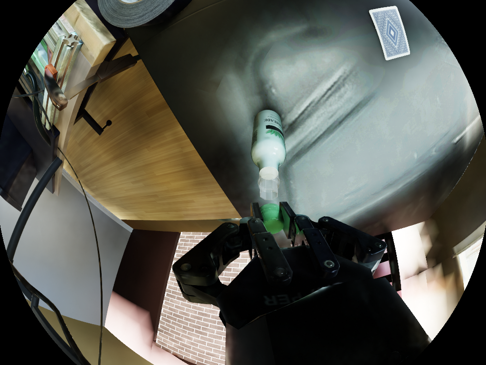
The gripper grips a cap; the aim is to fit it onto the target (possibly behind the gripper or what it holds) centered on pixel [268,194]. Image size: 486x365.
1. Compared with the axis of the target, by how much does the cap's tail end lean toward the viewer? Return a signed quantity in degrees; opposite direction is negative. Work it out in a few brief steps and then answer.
Leading end at (268, 211)
10 mm back along its center line: (270, 219)
If it were straight, that would be at (268, 220)
The difference has a component of 0.8 px toward the viewer
At about 0.48 px/mm, that's 0.8 / 0.48 = 1.7 mm
Its tail end leans asin(1.7 / 10) = 10° that way, so its leading end points away from the viewer
=> +10
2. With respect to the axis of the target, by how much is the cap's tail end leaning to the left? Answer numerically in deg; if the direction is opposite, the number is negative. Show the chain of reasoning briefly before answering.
Leading end at (268, 211)
10 mm back along its center line: (270, 219)
If it were straight, that would be at (268, 220)
The difference has a component of 1.8 px to the right
At about 1.03 px/mm, that's 1.8 / 1.03 = 1.7 mm
Its tail end leans asin(1.7 / 10) = 10° that way, so its leading end points to the left
=> -10
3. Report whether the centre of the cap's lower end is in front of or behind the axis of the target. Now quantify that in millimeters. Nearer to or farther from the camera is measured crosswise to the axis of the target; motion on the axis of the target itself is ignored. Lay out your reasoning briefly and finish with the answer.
Leading end at (268, 211), target at (268, 194)
Gap along the axis ≈ 21.5 mm
Pushed straight on, it lands at (268, 194)
Its miss has a component of 0.2 px toward the viewer
Scale that way ≈ 0.55 px/mm
Offset = 0.2 / 0.55 = 0.4 mm
=> 0.4 mm in front
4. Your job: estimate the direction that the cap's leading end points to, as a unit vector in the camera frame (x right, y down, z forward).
[-0.06, -0.62, 0.78]
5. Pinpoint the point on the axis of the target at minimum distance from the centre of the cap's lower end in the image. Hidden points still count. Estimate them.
(268, 212)
